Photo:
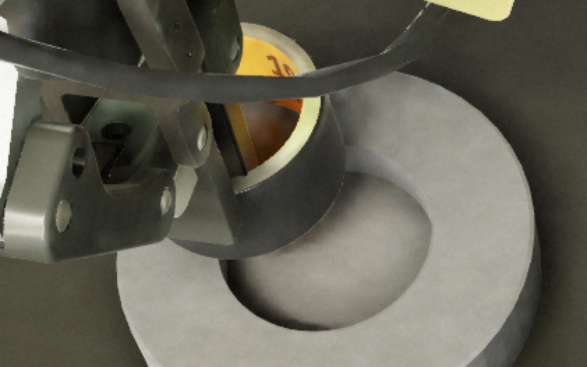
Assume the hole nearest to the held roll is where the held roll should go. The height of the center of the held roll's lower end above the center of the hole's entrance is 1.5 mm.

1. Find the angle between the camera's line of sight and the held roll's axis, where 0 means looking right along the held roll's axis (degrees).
36.9
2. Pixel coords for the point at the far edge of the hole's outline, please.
(293, 151)
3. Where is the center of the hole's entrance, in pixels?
(323, 235)
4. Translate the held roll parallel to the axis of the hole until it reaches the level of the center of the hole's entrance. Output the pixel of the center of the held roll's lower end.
(245, 175)
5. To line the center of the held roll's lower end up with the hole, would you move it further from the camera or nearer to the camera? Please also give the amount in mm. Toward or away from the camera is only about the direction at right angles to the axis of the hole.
22.3 mm nearer
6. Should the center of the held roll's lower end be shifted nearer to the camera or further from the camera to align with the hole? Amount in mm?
22.3 mm nearer
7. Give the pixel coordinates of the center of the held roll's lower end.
(243, 171)
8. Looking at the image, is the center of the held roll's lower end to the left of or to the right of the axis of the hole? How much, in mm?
12.0 mm left
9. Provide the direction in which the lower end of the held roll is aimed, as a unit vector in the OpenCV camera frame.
[0.16, 0.56, 0.81]
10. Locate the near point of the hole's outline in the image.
(354, 324)
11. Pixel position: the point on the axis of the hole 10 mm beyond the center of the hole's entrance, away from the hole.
(315, 211)
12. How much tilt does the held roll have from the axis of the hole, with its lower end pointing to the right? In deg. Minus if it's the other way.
1.1
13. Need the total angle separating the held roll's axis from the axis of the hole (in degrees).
1.4
